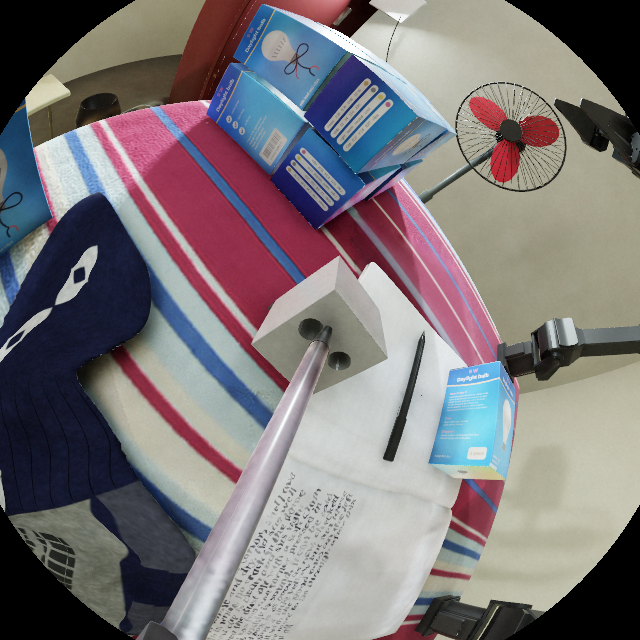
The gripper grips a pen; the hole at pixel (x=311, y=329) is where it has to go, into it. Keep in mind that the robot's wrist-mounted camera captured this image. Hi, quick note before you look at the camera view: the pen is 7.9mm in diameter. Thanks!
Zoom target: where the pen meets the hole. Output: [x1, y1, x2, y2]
[280, 290, 380, 390]
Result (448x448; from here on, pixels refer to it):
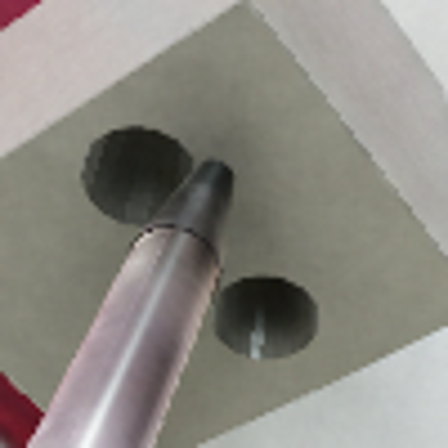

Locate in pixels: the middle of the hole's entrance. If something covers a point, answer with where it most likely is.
[139, 178]

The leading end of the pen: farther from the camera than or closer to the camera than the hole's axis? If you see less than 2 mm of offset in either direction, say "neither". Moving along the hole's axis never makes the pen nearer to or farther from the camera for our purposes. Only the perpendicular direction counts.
Closer

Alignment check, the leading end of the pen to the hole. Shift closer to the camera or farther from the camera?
Farther

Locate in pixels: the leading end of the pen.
[216, 173]

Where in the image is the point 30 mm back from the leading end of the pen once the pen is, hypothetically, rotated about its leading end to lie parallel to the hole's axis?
[182, 391]

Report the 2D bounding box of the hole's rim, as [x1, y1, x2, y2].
[80, 126, 199, 227]

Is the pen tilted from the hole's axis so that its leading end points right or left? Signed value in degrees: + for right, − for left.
8

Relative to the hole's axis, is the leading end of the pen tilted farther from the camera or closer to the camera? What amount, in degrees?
Farther, 3°

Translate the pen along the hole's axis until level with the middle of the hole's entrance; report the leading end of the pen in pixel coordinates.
[217, 167]

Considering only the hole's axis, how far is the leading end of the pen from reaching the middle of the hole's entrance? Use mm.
1 mm

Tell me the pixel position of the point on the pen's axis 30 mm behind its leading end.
[131, 359]
